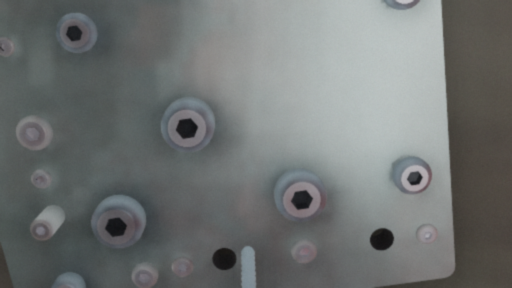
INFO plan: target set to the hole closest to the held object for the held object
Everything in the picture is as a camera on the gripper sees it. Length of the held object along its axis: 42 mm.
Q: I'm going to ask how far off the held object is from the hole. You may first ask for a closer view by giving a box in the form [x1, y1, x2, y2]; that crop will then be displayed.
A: [190, 148, 330, 288]
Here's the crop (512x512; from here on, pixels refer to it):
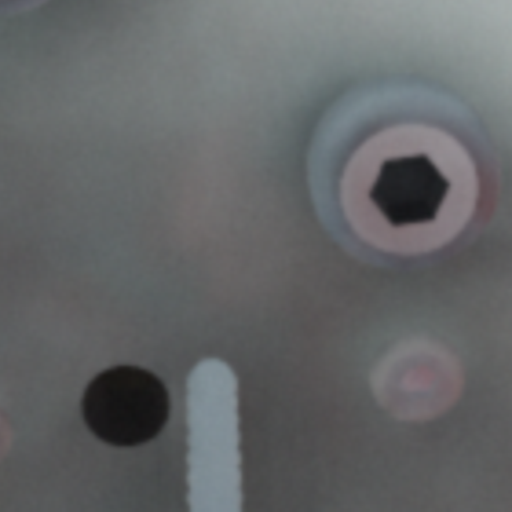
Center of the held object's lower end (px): [211, 375]
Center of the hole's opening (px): [126, 406]
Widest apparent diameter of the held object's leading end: 50 px
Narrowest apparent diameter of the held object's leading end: 41 px
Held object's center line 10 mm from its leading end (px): [214, 475]
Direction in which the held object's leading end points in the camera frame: [-0.03, -0.44, 0.90]
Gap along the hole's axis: 0.66 cm
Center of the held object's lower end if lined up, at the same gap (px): [123, 451]
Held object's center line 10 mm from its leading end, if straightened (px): [214, 447]
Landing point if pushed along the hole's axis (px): [209, 333]
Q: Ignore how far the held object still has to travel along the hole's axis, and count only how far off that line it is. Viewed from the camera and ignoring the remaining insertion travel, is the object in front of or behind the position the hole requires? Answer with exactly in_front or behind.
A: in_front
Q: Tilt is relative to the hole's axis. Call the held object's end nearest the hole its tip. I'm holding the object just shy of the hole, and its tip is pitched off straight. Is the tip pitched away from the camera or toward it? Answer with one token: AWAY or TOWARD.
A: TOWARD
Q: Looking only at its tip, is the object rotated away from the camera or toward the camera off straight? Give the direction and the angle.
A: Toward the camera, 11°
